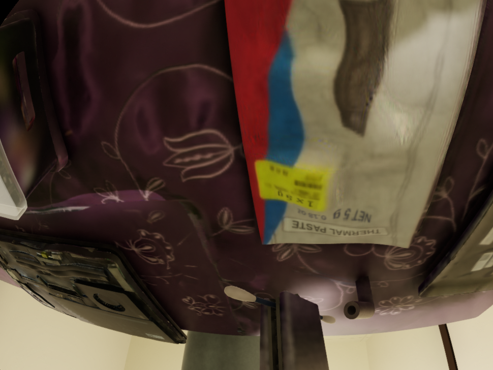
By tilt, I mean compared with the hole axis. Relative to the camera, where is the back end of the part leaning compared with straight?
Toward the camera

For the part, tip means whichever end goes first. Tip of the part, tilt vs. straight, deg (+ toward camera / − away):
-2°

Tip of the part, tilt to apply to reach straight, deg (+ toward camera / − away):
2°

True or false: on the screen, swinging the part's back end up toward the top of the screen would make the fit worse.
True

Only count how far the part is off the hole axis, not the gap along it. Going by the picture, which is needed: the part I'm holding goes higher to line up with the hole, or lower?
higher

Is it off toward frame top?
No

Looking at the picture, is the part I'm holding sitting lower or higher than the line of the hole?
lower

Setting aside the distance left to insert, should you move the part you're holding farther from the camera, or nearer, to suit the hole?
Nearer
